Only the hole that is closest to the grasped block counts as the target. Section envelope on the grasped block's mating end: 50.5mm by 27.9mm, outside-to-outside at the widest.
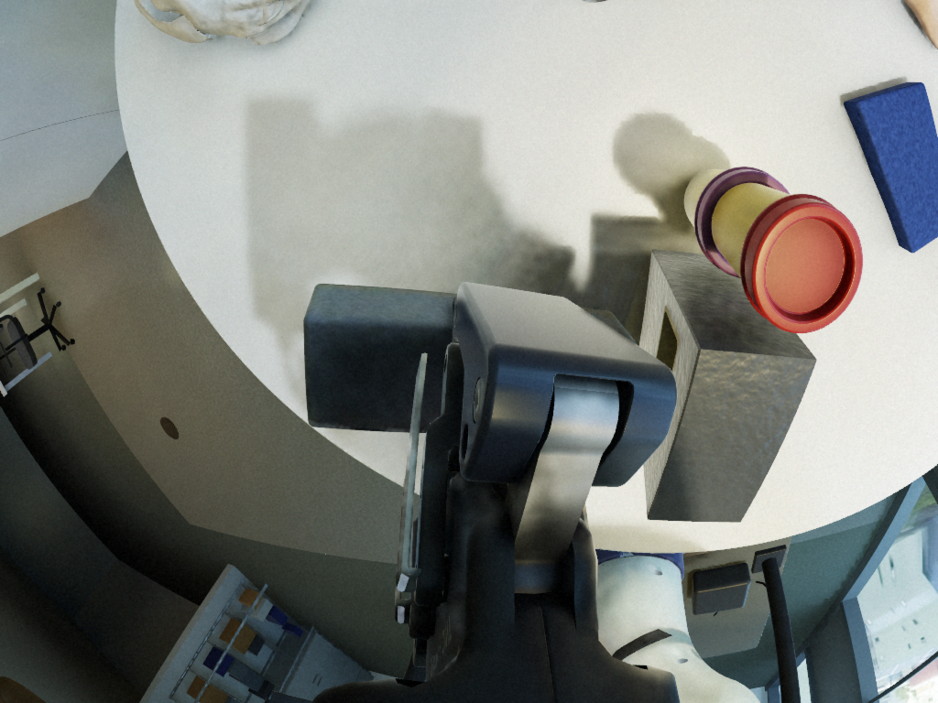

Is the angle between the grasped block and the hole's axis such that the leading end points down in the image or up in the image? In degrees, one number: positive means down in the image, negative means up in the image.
-1
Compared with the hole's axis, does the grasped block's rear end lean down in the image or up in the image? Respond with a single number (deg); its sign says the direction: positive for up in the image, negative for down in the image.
-1
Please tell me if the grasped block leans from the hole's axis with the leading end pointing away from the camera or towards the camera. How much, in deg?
away, 27 degrees
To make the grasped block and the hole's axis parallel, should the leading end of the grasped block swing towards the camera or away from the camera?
towards
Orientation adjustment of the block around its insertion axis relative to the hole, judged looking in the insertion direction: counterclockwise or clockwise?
counterclockwise
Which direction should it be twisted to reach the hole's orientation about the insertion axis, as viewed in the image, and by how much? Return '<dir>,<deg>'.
counterclockwise,3
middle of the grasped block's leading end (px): [606, 373]
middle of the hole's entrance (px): [660, 379]
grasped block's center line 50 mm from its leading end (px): [499, 367]
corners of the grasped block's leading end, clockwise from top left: [612, 310], [640, 344], [597, 434], [578, 396]
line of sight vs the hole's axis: 78 degrees
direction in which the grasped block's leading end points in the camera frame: [0.97, 0.06, 0.23]
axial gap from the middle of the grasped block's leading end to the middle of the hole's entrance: 25.4 mm
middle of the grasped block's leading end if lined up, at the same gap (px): [605, 374]
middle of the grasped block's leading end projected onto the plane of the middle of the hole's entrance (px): [660, 377]
